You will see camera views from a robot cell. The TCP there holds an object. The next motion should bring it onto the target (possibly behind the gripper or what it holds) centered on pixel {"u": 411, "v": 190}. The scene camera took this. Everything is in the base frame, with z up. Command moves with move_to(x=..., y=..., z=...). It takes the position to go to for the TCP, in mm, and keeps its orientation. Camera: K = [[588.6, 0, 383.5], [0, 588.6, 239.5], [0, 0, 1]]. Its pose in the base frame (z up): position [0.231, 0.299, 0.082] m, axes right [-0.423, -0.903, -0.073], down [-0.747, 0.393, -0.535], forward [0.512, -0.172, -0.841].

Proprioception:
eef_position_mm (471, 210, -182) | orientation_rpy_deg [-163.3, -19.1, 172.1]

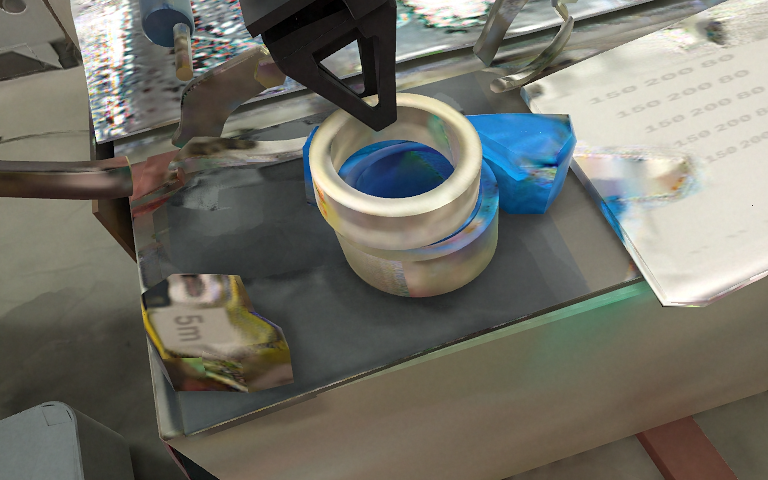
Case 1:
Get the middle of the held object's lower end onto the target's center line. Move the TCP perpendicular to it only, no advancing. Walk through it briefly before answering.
Now at (471, 210, -182)
Move by (7, -12, 0)
x: 471 + 7 = 478
y: 210 - 12 = 198
z: -182 + 0 = -182
Final answer: move_to(x=478, y=198, z=-182)
